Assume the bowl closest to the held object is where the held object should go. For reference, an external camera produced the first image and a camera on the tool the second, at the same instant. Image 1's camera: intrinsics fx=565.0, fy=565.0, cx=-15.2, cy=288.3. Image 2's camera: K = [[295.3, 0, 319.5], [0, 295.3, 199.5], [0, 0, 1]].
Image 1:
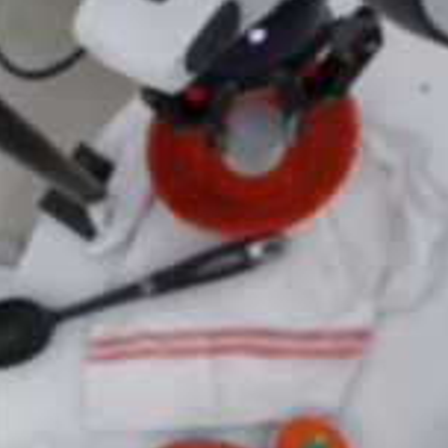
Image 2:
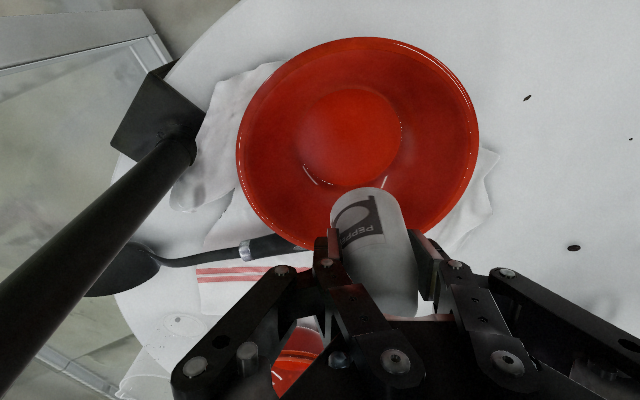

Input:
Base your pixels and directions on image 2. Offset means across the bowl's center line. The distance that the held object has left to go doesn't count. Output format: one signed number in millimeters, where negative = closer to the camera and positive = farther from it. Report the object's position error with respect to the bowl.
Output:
16
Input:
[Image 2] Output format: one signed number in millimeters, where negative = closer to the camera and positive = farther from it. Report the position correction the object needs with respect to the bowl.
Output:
-16
